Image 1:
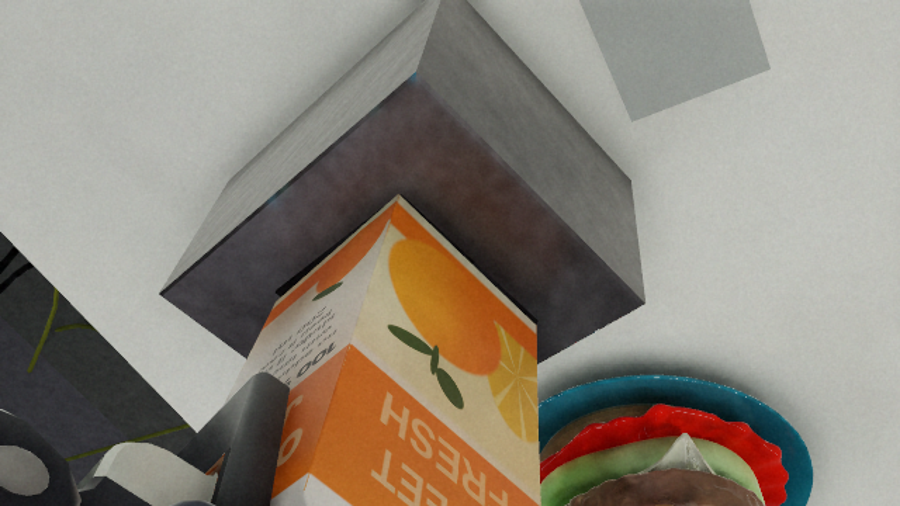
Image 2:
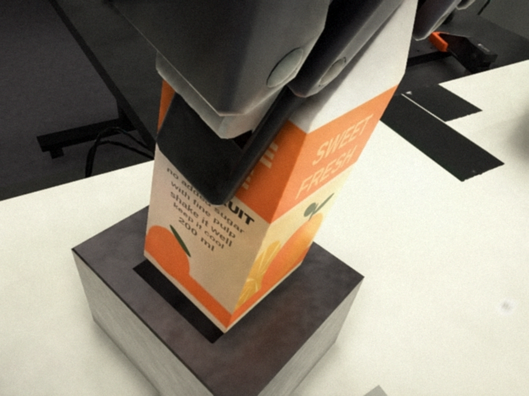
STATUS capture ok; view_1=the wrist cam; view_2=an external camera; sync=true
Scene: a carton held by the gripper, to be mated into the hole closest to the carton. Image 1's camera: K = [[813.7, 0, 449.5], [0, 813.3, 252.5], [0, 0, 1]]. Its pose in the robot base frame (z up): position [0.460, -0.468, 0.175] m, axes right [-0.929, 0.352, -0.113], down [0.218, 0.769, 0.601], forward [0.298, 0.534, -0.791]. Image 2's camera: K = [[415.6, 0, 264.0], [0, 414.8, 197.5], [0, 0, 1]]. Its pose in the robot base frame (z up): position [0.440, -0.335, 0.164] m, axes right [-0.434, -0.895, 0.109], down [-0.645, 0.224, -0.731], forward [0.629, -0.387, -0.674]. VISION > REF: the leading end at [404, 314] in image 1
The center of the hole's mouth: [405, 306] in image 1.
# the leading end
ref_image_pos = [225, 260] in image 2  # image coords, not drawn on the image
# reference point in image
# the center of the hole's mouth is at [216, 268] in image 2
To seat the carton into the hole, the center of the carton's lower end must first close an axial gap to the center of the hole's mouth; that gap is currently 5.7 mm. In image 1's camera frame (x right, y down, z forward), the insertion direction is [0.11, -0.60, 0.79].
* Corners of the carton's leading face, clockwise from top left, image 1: [274, 302], [399, 193], [537, 325], [409, 417]
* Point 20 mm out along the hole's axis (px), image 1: [388, 374]
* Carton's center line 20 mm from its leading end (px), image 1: [389, 374]
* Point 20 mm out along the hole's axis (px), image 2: [218, 229]
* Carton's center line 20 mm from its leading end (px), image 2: [238, 220]
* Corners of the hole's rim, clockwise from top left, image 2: [132, 268], [219, 211], [296, 268], [211, 344]
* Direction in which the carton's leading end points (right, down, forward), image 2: [-0.25, 0.70, 0.67]
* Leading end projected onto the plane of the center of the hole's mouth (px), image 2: [225, 270]
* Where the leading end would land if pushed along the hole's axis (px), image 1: [409, 296]
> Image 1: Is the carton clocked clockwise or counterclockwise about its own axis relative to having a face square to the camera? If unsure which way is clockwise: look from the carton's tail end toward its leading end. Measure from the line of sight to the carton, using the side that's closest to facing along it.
Clockwise
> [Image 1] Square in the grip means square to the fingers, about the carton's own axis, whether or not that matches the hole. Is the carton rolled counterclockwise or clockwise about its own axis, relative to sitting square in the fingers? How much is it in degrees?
2.8° clockwise
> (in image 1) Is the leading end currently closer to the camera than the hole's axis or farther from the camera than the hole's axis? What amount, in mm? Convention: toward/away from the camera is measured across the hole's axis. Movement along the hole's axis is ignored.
3.1 mm closer
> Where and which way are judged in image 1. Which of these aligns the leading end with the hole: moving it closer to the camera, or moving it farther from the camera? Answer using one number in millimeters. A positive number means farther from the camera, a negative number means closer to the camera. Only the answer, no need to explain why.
3.1
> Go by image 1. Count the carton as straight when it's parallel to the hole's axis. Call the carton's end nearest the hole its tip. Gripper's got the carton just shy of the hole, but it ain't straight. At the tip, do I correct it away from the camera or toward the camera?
Toward
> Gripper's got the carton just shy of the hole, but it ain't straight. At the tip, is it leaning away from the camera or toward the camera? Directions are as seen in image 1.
Away
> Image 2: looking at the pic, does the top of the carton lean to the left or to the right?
right
